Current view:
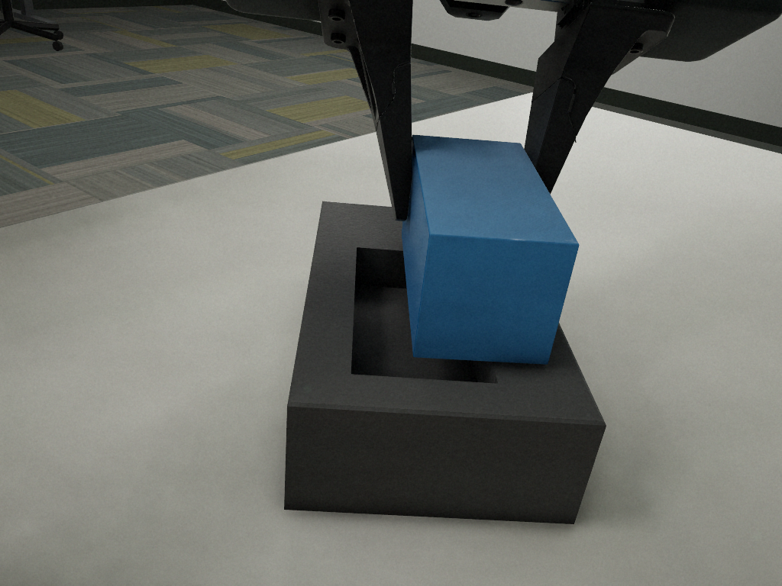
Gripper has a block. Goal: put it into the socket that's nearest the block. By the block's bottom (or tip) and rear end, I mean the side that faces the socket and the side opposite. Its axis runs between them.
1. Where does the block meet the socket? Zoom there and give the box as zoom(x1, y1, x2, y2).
zoom(340, 90, 720, 470)
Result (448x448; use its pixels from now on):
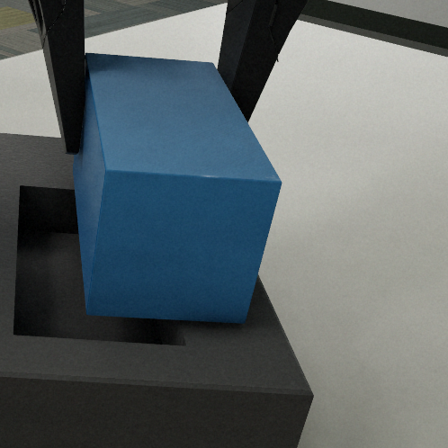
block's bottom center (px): (146,235)
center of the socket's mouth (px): (90,253)
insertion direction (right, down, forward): [-0.10, 0.87, 0.49]
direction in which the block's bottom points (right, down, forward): [-0.09, 0.85, 0.52]
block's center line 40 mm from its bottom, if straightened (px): (169,104)
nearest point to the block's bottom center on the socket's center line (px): (91,245)
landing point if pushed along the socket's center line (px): (145,244)
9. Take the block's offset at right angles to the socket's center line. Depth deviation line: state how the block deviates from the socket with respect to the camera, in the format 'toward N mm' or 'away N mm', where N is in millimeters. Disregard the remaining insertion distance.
away 10 mm
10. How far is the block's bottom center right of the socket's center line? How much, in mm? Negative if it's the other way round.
15
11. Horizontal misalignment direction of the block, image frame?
right
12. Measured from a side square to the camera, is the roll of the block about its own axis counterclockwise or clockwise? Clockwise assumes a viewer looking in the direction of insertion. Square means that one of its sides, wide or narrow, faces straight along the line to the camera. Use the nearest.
counterclockwise
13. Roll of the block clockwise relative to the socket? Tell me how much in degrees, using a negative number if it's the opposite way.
0
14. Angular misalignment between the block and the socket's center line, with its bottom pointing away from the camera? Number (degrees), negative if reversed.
2
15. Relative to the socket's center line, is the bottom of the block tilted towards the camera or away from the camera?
away
